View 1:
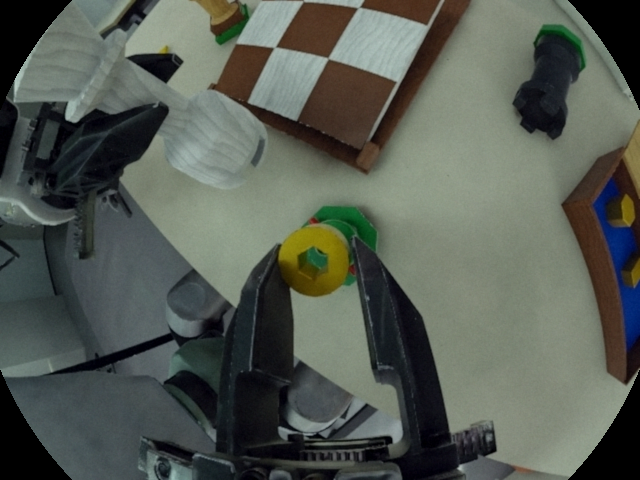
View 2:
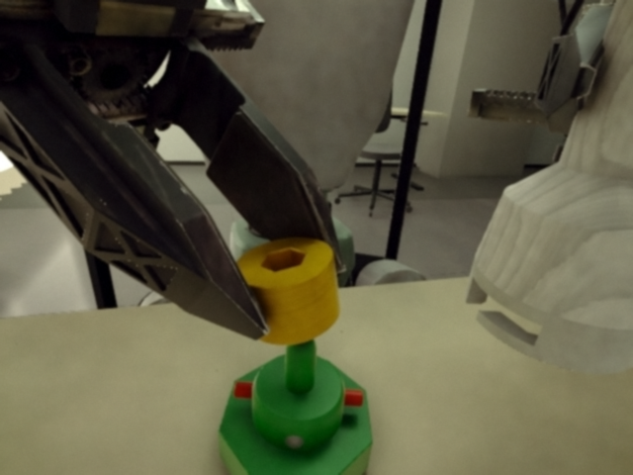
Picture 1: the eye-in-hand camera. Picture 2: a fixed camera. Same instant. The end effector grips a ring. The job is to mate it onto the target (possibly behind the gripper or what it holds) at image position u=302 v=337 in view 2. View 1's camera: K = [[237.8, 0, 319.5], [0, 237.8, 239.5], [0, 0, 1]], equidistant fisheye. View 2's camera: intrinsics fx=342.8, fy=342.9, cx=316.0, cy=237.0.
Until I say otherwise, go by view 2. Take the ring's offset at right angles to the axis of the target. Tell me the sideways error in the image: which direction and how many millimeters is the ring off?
Left, 2.6 mm

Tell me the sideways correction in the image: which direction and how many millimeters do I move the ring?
Right, 2.6 mm

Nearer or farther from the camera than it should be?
farther

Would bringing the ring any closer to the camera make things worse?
No

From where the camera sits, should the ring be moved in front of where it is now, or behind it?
in front

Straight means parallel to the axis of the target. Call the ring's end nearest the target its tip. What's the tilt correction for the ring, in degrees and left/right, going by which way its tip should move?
11° left
